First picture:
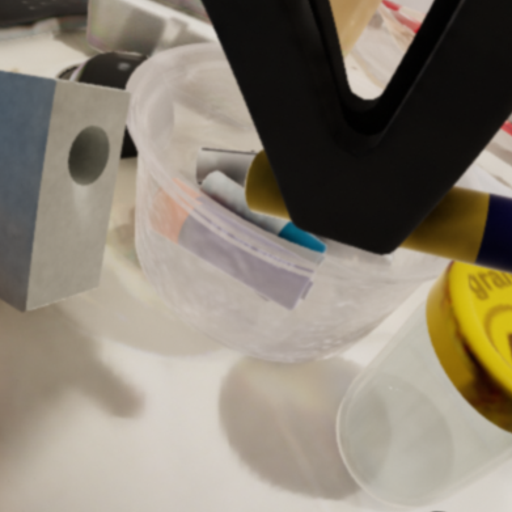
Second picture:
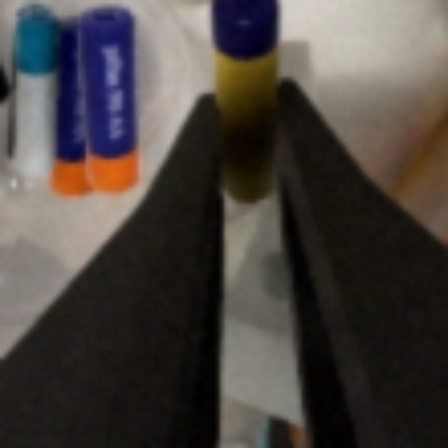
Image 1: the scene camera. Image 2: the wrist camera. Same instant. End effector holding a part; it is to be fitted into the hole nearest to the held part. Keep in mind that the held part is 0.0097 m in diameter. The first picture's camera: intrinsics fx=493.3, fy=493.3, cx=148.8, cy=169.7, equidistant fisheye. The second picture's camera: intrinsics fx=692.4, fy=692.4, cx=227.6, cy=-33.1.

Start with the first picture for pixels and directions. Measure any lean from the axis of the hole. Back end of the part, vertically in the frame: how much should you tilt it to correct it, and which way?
3°, down

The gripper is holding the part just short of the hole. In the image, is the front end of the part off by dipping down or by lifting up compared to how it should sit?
down

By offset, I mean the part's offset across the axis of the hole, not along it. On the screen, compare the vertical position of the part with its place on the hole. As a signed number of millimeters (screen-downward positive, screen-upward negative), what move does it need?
+3 mm

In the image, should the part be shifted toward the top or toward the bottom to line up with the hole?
Toward the bottom

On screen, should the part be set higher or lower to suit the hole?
lower

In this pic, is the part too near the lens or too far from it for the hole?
Too far

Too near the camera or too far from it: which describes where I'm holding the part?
Too far from it.

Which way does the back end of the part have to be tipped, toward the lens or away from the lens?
Away from the lens

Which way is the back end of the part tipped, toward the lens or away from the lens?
Toward the lens

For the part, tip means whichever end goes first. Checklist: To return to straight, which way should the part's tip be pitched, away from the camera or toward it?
The tip should be pitched 2° toward the camera.
